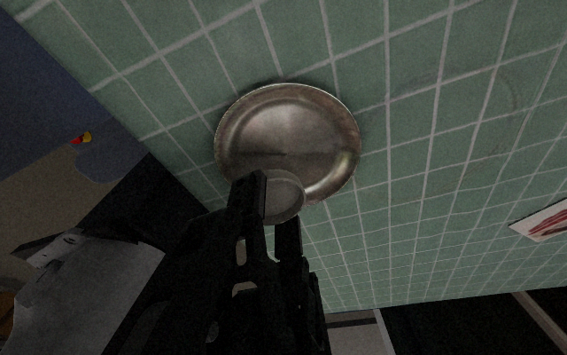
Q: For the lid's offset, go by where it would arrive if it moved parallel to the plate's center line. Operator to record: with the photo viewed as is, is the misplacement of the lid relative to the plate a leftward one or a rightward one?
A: Leftward
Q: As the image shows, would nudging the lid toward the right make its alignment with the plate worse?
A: No
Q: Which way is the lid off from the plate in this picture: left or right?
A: left
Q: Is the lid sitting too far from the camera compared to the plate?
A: Yes
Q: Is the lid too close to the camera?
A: No.
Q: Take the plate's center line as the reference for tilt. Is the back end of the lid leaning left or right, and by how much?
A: Right, 13°
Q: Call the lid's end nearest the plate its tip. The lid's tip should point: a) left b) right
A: b
